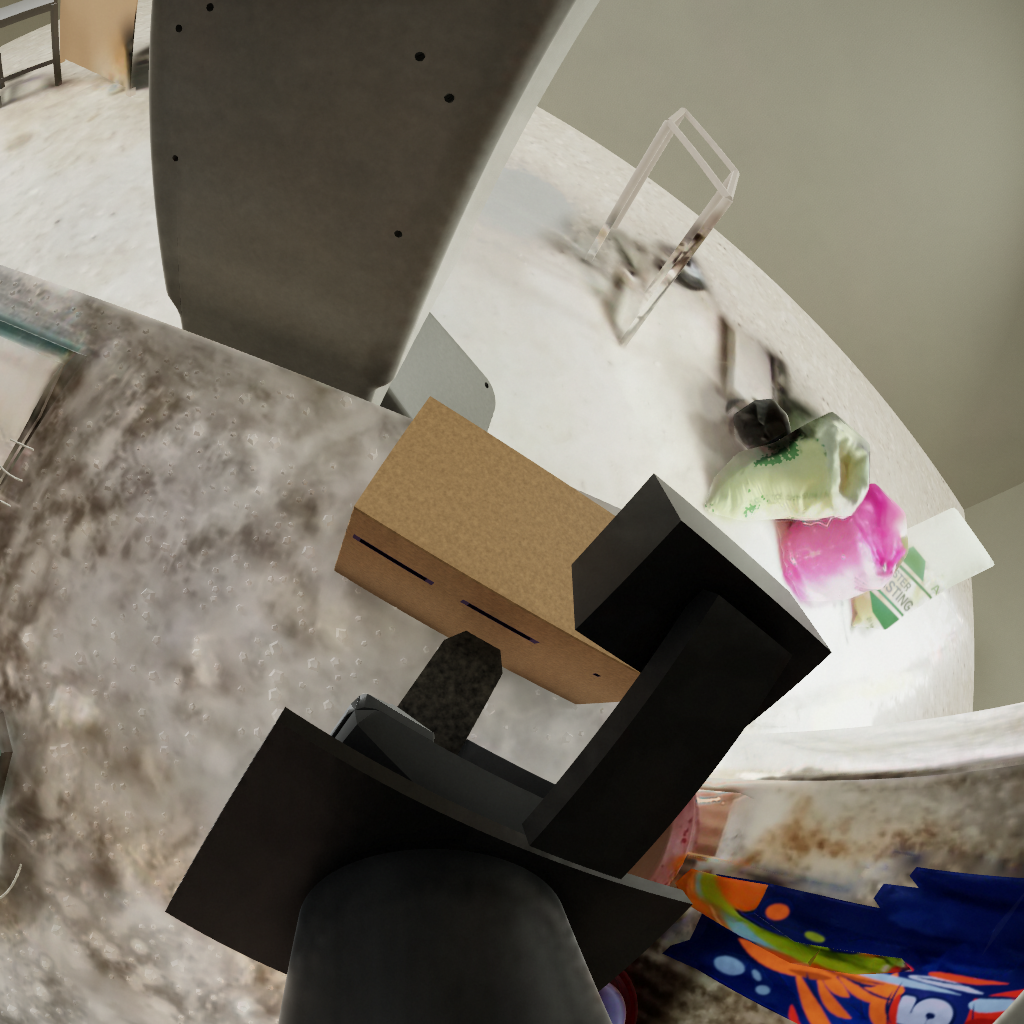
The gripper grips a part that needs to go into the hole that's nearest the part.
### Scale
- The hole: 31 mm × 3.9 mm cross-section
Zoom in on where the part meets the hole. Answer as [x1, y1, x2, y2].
[350, 560, 580, 790]
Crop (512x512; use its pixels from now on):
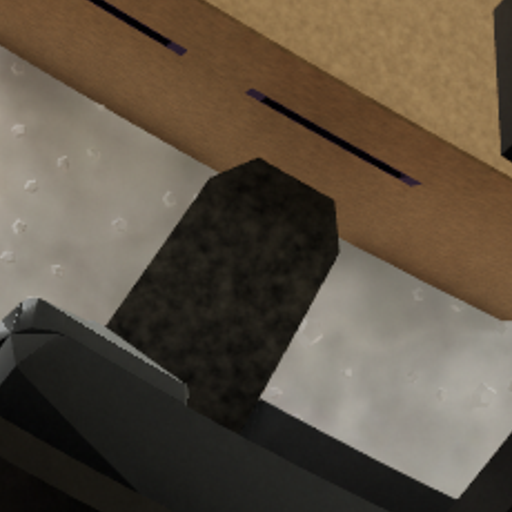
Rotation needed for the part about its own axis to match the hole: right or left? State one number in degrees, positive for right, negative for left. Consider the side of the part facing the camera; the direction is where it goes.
+20
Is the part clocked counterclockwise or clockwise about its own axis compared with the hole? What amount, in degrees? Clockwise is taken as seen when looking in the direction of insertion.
Counterclockwise, 20°
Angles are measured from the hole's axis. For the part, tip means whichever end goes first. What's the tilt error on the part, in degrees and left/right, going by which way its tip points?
6° right
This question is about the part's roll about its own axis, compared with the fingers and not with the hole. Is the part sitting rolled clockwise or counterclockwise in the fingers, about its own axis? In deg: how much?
Counterclockwise, 22°
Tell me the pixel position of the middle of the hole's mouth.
(334, 139)
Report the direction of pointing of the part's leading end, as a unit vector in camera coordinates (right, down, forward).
[0.48, -0.73, 0.48]
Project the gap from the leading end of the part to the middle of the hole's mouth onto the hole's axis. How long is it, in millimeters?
10 mm
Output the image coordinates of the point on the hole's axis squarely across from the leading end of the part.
(312, 188)
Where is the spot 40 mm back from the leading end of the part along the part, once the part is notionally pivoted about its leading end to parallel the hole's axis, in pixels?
(203, 378)
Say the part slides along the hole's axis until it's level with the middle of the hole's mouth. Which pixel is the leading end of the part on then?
(318, 131)
